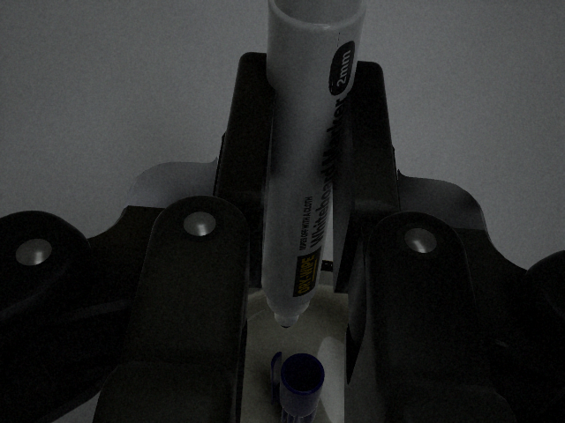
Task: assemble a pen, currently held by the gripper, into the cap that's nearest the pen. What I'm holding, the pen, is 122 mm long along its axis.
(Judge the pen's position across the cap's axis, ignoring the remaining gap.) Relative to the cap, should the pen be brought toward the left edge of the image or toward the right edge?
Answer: It should be brought toward the right edge.
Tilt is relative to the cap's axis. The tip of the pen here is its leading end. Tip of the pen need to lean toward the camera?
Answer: Yes
